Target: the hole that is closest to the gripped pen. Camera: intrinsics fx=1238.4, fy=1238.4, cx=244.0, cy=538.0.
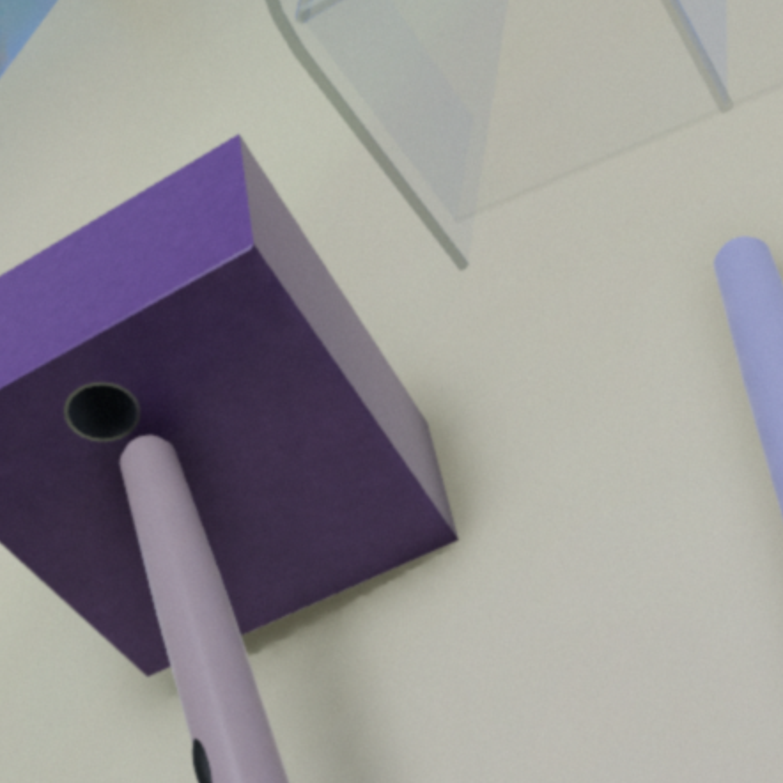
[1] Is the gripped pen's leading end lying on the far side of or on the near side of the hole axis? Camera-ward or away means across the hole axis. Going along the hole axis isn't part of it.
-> Far side

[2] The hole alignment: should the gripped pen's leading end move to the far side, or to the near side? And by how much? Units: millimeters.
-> 6 mm to the near side

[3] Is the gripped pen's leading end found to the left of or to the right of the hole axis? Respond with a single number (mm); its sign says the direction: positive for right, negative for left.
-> 7

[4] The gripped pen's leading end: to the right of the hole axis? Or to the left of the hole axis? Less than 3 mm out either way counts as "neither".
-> Right

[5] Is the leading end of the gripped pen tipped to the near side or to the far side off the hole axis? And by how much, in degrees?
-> 5° to the near side

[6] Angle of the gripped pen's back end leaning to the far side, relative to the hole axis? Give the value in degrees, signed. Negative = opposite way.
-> 5

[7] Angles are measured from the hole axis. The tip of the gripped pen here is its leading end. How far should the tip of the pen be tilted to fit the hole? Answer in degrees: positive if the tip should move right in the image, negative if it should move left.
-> +12°

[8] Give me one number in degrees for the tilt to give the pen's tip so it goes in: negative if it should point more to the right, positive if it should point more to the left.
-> -12°

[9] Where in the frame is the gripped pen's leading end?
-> (145, 450)

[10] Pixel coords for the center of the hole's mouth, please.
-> (102, 412)

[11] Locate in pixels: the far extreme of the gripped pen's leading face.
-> (144, 468)

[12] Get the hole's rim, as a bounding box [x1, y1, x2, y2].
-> [67, 385, 136, 438]

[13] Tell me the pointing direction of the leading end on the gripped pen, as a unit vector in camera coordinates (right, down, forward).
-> [-0.26, -0.75, 0.60]

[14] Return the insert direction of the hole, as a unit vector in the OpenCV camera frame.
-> [-0.07, -0.71, 0.70]

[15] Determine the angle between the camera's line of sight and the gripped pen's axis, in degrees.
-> 48

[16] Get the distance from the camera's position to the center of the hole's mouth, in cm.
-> 21.7 cm

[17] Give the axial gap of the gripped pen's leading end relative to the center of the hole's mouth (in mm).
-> 3

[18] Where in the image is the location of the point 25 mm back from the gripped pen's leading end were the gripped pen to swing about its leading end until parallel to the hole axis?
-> (146, 552)

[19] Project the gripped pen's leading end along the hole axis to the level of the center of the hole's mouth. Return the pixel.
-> (145, 438)
